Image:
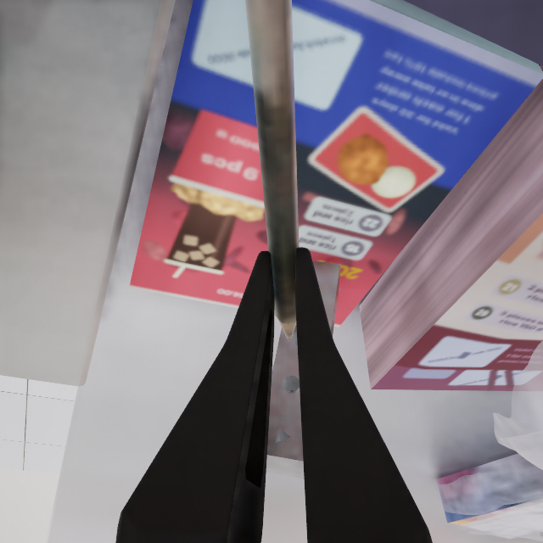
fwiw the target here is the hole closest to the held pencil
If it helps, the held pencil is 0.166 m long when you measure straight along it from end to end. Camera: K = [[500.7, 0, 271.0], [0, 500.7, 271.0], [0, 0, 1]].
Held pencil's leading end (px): (289, 343)
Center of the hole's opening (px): (291, 383)
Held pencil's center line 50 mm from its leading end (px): (282, 234)
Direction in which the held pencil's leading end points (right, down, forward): [0.06, 0.68, 0.73]
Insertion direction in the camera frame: [0.07, 0.62, 0.78]
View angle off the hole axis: 26°
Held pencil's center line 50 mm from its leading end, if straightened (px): (282, 244)
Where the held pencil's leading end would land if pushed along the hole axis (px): (291, 369)
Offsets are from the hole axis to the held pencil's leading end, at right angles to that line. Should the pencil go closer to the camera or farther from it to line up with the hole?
Closer
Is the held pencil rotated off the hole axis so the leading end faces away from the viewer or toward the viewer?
Toward
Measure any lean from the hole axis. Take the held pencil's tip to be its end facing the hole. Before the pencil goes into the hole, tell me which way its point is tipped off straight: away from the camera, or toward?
Toward
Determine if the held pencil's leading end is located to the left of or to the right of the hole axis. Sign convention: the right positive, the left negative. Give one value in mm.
1
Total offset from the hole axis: 6 mm
